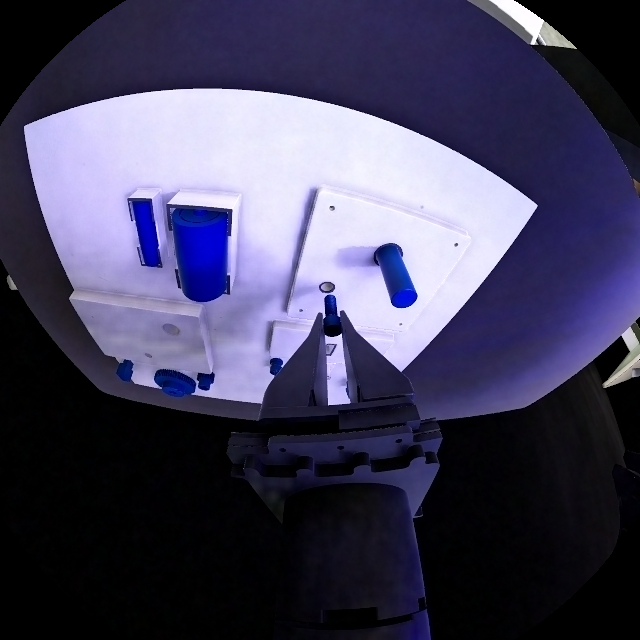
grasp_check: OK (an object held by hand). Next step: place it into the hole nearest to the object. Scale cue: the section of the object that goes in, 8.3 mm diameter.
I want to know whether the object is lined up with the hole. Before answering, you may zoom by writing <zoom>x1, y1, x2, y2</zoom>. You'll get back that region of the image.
<zoom>270, 250, 370, 350</zoom>
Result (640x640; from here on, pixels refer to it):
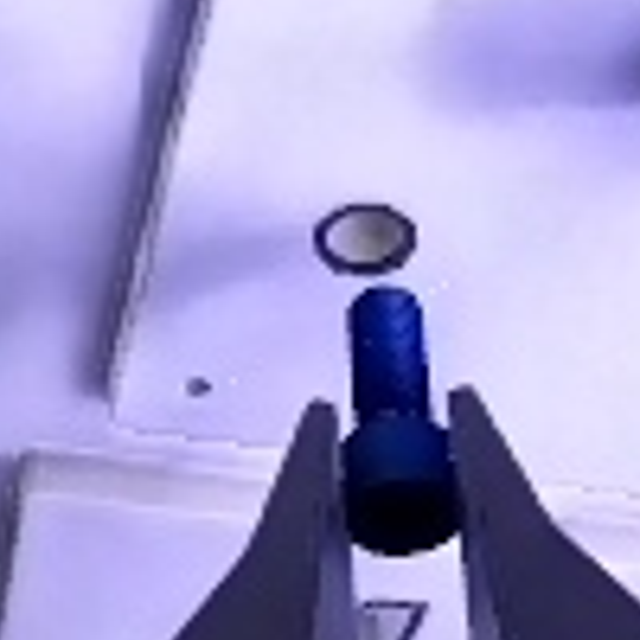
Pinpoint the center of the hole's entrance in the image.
(365, 240)
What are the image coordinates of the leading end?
(384, 310)
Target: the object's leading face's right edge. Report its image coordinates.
(422, 307)
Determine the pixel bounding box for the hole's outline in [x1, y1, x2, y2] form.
[327, 212, 404, 268]
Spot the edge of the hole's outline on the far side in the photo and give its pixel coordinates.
(368, 268)
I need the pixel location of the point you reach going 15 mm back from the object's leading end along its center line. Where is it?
(395, 415)
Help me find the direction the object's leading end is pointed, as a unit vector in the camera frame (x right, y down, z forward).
[-0.05, -0.77, 0.64]
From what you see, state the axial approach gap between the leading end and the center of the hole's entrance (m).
0.012
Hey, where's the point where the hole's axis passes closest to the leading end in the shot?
(372, 318)
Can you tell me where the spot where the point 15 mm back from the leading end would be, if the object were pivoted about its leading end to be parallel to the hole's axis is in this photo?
(393, 417)
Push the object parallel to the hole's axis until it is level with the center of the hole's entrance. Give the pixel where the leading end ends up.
(377, 232)
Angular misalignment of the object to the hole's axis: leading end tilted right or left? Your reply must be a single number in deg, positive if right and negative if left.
-1
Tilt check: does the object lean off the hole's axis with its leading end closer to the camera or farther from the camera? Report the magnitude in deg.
1° farther
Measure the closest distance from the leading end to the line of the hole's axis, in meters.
0.002
